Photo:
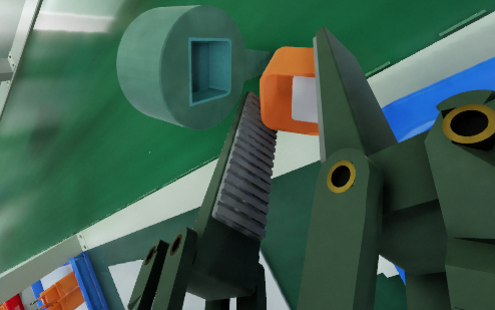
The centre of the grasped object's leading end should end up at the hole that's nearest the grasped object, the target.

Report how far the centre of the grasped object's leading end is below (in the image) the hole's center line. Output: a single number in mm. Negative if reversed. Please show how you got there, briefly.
Leading end at (268, 84), hole at (212, 69)
Gap along the axis ≈ 36.7 mm
Pushed straight in, it lands at (215, 76)
Its miss has a component of 6.4 px toward the bottom of the picture
Scale that way ≈ 1.67 px/mm
Offset = 6.4 / 1.67 = 3.8 mm
=> +3.8
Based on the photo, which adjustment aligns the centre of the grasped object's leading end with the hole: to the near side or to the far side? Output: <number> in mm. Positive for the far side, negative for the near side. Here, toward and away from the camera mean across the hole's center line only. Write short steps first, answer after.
Leading end at (268, 84), hole at (212, 69)
Gap along the axis ≈ 36.7 mm
Pushed straight in, it lands at (215, 76)
Its miss has a component of 3.6 px to the far side
Scale that way ≈ 1.11 px/mm
Offset = 3.6 / 1.11 = 3.2 mm
=> -3.2
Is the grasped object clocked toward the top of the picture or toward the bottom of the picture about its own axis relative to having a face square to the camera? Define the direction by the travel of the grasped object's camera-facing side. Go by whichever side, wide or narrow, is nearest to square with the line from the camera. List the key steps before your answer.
Across its leading end, its midline runs from (267, 60) to (268, 106)
Square to the camera, that would run from (270, 58) to (265, 110)
So it's rolled about 30° toward the bottom of the picture
=> Down
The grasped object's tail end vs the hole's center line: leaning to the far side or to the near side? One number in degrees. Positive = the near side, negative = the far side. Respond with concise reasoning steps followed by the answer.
If it were straight, the grasped object would be seen about 62° from end-on
It's seen about 77° from end-on
Its tail end leans 77 - 62 = 15° to the far side, so its leading end points to the near side
=> -15
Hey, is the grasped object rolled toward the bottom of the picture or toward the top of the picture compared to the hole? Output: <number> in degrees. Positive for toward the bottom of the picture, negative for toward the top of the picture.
+19
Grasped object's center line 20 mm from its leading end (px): (306, 88)
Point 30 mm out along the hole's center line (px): (255, 75)
